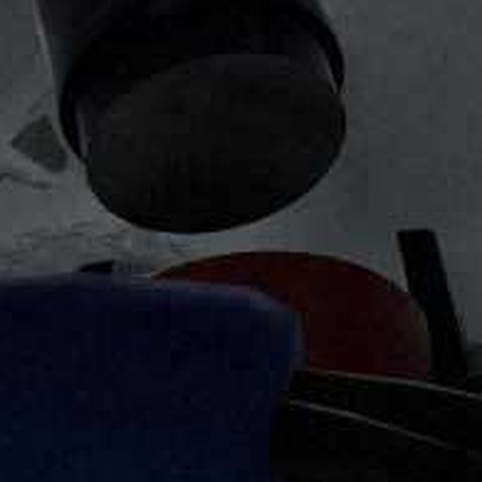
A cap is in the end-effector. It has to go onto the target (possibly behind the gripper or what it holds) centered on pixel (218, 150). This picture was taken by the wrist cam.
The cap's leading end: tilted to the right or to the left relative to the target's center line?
Right
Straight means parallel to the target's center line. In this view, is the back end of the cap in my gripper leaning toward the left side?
Yes
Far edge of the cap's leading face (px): (279, 435)
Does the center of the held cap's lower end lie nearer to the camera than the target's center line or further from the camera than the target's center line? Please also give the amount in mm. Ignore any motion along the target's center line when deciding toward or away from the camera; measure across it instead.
Further, 12.6 mm
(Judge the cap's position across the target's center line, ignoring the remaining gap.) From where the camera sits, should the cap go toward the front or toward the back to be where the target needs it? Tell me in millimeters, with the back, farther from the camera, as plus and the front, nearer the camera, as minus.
-12.6 mm
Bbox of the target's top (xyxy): [85, 52, 346, 234]
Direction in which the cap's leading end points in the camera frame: [-0.06, -0.69, 0.72]
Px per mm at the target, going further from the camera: 4.1
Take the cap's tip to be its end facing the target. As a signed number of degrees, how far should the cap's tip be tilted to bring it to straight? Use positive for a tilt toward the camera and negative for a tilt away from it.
+2°
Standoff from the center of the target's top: 29.2 mm
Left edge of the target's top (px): (87, 184)
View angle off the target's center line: 50°
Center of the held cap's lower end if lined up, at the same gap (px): (258, 303)
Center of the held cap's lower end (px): (258, 352)
